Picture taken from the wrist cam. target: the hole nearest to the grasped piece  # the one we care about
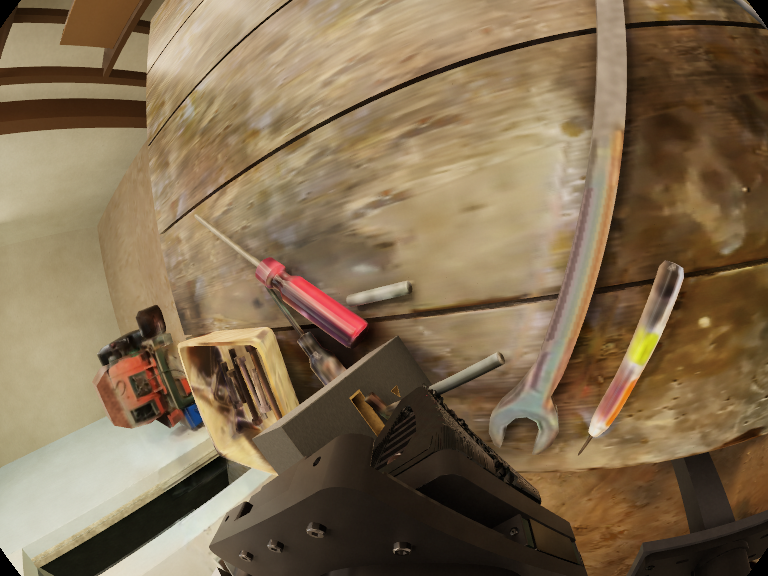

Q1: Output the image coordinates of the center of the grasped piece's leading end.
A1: x=382, y=413
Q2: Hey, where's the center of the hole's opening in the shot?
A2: x=371, y=417
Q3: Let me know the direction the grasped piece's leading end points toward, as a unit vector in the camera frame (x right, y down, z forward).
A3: [-0.59, 0.52, 0.61]
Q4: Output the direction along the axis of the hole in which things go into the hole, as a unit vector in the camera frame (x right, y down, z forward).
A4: [-0.68, 0.52, 0.51]
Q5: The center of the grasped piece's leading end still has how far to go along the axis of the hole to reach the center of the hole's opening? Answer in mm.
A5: 2.4 mm
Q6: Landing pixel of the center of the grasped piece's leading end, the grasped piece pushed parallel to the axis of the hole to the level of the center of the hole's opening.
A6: x=380, y=414
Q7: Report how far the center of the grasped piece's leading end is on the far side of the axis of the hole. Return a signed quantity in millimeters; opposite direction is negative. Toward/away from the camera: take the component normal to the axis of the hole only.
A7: +7.3
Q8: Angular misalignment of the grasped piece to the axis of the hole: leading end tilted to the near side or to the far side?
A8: far side
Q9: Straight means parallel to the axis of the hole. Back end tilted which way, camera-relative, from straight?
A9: Toward the camera.
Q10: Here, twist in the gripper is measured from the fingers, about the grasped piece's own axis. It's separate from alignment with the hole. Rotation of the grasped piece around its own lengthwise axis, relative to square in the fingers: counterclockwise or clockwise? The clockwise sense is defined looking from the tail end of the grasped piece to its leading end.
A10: clockwise
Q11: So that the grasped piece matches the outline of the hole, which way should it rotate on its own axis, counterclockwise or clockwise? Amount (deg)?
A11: 14.9 degrees clockwise
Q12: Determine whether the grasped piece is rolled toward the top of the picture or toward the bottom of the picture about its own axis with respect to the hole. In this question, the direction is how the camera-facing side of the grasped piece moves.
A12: down
